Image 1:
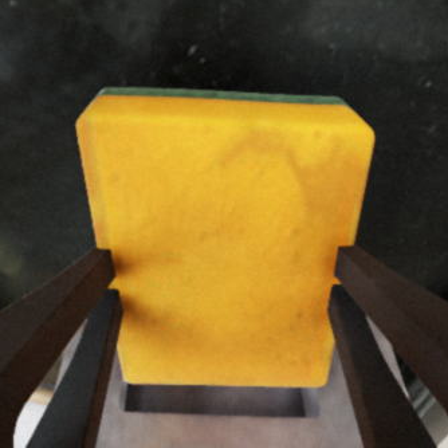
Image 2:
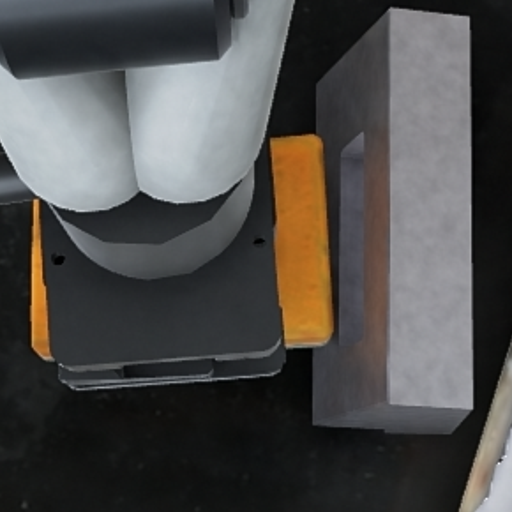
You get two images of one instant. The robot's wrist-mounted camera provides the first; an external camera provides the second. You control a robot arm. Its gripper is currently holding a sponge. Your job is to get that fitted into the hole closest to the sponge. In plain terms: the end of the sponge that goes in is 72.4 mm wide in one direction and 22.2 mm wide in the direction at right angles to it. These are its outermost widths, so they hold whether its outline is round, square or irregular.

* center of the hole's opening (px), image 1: (219, 375)
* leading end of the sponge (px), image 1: (223, 356)
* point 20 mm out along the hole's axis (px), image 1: (224, 359)
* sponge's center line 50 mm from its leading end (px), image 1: (225, 259)
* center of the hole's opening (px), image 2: (351, 241)
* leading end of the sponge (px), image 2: (327, 240)
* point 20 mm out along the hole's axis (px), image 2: (296, 237)
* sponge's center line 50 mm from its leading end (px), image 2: (185, 248)
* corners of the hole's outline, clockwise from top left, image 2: (340, 149), (364, 129), (363, 340), (338, 350)
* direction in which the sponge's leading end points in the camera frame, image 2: [1.00, -0.05, -0.07]
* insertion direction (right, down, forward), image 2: [0.98, 0.06, 0.19]
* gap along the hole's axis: 7 mm
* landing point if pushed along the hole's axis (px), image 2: (347, 242)
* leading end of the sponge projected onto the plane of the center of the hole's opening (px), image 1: (221, 362)
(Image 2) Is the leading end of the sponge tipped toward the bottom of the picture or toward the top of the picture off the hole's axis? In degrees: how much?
up, 8.2°
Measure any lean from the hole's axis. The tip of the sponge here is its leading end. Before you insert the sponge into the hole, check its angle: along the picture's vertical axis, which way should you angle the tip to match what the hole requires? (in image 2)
Down
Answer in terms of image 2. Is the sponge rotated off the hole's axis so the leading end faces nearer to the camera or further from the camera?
nearer
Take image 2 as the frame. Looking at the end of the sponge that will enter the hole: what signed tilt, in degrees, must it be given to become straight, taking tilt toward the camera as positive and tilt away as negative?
-14.5°
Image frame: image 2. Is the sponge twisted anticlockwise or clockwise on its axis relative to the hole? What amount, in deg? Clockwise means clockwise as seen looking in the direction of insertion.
clockwise, 0.6°
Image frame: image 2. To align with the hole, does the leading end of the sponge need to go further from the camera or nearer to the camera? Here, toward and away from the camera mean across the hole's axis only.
nearer
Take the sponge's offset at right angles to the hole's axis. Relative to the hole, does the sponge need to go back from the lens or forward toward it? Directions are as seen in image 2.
Forward toward the lens, 4 mm.
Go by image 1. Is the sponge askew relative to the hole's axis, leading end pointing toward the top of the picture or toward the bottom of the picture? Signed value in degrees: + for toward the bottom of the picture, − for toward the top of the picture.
16.0
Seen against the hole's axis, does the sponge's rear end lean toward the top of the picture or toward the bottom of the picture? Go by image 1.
up
